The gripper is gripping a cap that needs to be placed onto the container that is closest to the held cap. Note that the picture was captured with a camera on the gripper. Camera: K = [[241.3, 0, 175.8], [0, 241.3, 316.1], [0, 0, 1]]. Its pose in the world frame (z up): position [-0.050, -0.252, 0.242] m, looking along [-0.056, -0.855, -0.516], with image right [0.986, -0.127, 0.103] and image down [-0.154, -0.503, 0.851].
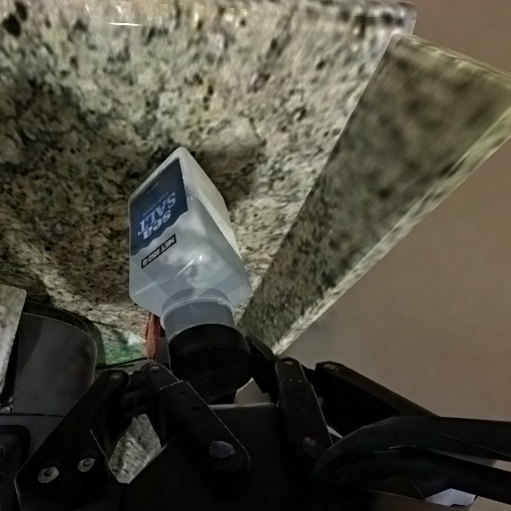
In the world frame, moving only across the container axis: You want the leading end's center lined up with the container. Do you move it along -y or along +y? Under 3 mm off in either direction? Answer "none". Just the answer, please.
none
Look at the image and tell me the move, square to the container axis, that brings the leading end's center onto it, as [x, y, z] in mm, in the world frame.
[-2.1, -0.1, 0.0]
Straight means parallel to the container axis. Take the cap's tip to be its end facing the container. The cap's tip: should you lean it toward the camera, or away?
toward
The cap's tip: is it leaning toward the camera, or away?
away
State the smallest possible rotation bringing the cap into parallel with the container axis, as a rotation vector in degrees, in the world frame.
[16, 0, 0]
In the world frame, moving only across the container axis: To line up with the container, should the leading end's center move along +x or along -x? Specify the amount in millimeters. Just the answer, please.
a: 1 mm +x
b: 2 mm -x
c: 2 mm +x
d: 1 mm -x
b
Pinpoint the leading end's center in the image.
(206, 352)
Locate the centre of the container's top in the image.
(201, 340)
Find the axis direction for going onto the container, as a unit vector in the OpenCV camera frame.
[-0.10, -0.85, 0.52]
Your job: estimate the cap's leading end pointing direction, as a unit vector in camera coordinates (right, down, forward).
[-0.06, -0.68, 0.73]
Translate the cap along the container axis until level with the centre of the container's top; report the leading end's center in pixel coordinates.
(204, 340)
